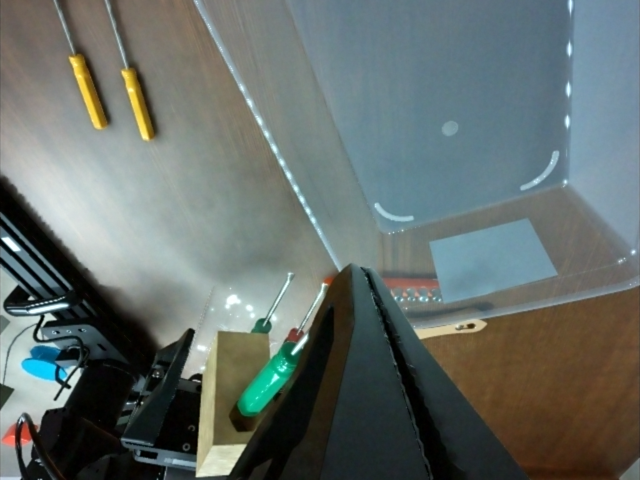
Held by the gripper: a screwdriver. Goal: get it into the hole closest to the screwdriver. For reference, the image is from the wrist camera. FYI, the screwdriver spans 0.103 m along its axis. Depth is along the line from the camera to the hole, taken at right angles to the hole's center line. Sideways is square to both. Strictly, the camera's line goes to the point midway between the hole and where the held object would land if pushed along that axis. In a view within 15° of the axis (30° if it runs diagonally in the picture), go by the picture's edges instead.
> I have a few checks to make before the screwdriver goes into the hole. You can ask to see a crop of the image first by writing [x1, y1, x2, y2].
[210, 360, 310, 460]
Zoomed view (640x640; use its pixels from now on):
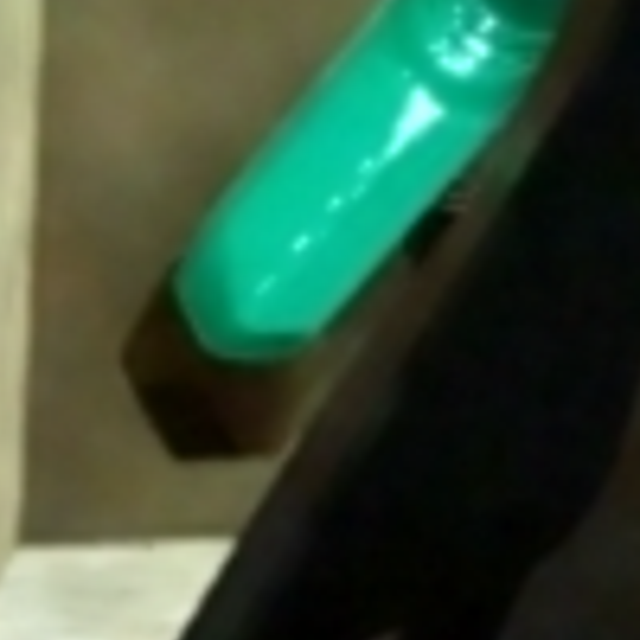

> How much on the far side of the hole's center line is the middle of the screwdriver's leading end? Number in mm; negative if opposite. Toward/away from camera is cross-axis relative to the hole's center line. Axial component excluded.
2.7

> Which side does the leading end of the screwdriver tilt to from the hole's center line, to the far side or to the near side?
Near side

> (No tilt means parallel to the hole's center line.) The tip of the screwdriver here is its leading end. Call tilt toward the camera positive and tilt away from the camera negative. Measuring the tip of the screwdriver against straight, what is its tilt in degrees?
+4°

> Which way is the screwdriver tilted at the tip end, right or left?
Left

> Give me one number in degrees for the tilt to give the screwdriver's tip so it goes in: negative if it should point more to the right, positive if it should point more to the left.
-5°

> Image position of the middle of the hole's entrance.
[226, 355]

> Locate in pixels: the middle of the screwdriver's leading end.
[240, 298]

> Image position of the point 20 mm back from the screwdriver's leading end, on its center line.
[340, 179]

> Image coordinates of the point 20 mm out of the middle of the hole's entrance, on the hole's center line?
[293, 244]

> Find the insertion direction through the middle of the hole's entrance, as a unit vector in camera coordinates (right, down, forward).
[-0.36, 0.68, 0.64]

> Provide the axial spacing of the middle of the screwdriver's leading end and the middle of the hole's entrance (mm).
3.1

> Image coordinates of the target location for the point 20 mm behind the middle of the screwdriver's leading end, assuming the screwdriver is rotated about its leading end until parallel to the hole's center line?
[308, 183]

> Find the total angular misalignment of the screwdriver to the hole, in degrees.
7
